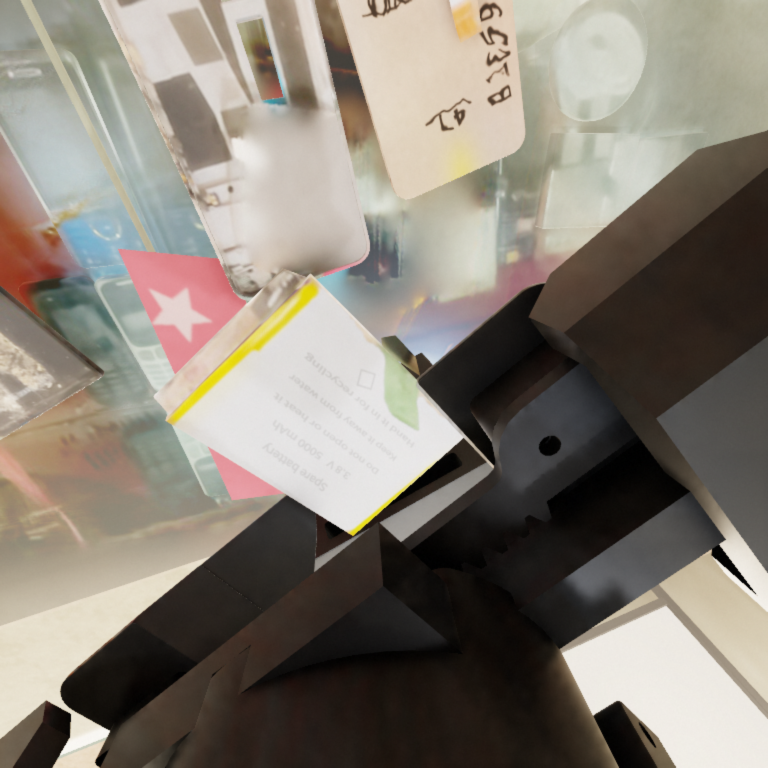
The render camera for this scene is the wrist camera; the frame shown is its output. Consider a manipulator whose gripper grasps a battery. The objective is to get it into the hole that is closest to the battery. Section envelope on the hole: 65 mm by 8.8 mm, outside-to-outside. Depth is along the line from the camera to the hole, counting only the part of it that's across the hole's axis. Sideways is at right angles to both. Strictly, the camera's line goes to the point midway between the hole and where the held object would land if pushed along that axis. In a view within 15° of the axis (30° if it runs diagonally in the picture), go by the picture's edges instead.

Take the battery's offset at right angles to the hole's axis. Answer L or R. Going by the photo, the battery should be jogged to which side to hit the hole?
L
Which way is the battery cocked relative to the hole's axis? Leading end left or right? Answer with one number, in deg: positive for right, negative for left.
18
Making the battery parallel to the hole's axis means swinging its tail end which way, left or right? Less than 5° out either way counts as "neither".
right
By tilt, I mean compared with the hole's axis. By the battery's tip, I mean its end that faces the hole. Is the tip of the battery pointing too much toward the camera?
Yes
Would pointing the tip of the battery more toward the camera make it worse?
Yes
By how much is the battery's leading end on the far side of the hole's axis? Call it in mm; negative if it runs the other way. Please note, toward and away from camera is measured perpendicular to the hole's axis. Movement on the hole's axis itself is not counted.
-12.2
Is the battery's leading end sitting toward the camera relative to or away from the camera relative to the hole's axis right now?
toward
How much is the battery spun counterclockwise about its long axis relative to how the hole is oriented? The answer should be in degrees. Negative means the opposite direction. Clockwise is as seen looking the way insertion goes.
-1
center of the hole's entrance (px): (393, 494)
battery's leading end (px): (408, 483)
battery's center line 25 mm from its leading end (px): (366, 450)
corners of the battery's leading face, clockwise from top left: (352, 527), (463, 430), (468, 437), (354, 535)
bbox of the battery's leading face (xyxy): [352, 430, 468, 535]
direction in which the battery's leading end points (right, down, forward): [0.63, 0.59, 0.50]
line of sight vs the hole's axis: 38°
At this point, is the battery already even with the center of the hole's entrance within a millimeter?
no
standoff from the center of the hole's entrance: 16.3 mm
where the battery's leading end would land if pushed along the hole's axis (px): (420, 506)
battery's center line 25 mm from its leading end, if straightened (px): (387, 443)
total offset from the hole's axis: 14.3 mm
